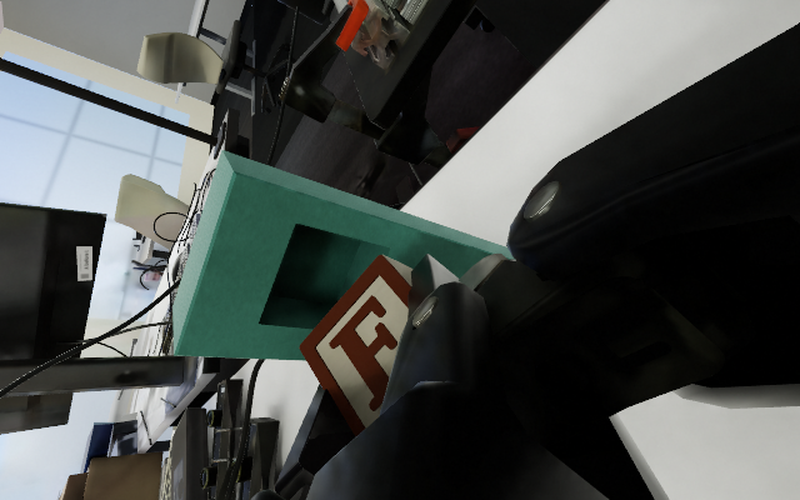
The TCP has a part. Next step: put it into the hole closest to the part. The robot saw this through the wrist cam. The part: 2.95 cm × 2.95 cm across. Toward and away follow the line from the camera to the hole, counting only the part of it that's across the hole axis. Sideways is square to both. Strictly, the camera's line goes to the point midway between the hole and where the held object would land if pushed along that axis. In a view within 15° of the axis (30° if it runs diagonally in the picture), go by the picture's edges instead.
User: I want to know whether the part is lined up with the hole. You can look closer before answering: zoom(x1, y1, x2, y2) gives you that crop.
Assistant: zoom(230, 120, 580, 470)
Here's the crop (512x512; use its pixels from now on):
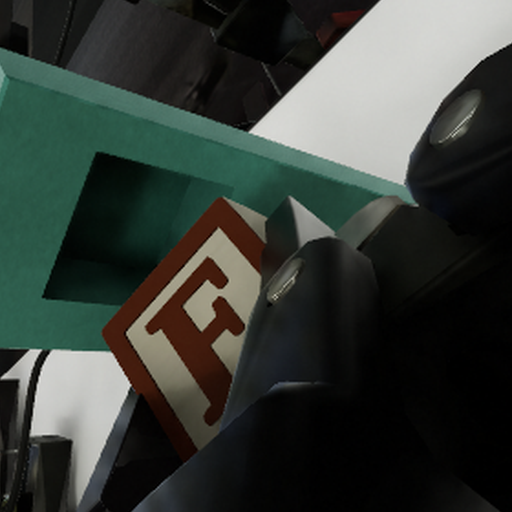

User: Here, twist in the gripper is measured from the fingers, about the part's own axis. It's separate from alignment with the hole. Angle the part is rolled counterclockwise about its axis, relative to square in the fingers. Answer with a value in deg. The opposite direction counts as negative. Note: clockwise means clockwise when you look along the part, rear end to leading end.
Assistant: -2

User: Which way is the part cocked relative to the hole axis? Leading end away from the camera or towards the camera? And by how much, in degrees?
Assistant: towards, 20°

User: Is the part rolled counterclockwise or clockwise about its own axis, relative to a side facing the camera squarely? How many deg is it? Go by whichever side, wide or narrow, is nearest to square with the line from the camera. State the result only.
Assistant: counterclockwise, 20°

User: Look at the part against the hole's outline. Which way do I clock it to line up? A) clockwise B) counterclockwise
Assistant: B
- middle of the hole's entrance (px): (143,240)
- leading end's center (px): (208,276)
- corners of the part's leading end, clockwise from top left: (219,193), (298,231), (201,338), (98,331)
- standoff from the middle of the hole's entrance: 18.7 mm
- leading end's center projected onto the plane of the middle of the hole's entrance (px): (170,228)
